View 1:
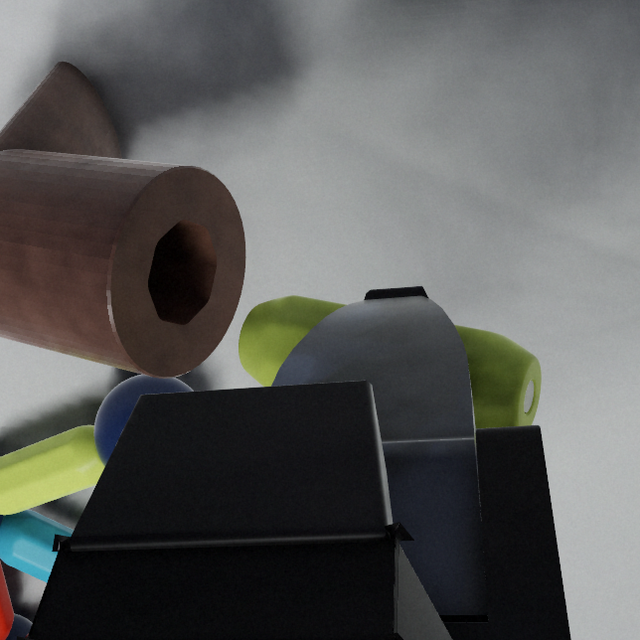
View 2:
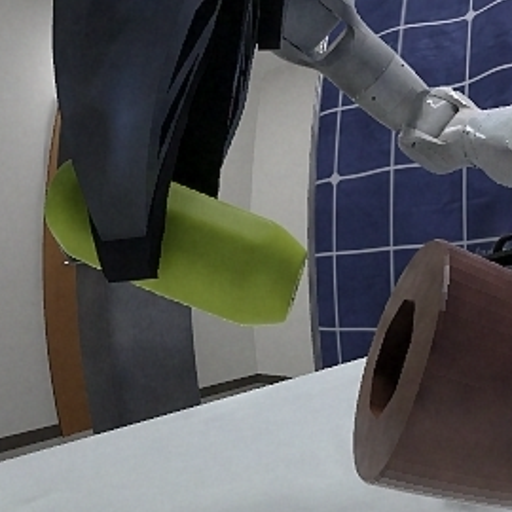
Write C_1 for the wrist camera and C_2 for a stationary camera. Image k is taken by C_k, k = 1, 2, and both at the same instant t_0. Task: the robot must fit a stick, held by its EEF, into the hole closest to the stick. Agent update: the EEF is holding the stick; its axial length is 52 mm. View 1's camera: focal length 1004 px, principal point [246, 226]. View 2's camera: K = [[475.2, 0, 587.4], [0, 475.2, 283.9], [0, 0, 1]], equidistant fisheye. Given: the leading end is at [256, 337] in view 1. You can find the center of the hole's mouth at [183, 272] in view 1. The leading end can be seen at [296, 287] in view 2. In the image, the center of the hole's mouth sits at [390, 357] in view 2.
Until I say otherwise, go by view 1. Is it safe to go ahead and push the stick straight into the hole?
No. Tilt the stick's back end 4° to the near side, pivoting on its leading end. Move the stick 9.6 mm toward the top of the picture and 1.9 mm to the near side. Then guide it straight in.
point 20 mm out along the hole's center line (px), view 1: [266, 287]
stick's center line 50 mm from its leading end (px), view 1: [517, 394]
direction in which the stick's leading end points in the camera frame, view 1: [-0.84, -0.12, 0.53]
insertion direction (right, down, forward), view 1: [-0.81, -0.11, 0.58]
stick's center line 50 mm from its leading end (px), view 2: [70, 197]
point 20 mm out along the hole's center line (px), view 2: [277, 315]
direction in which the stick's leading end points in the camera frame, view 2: [0.81, 0.31, 0.50]
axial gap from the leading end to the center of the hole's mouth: 18.6 mm
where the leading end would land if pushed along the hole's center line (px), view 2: [390, 323]
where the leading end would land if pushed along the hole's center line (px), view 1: [180, 321]
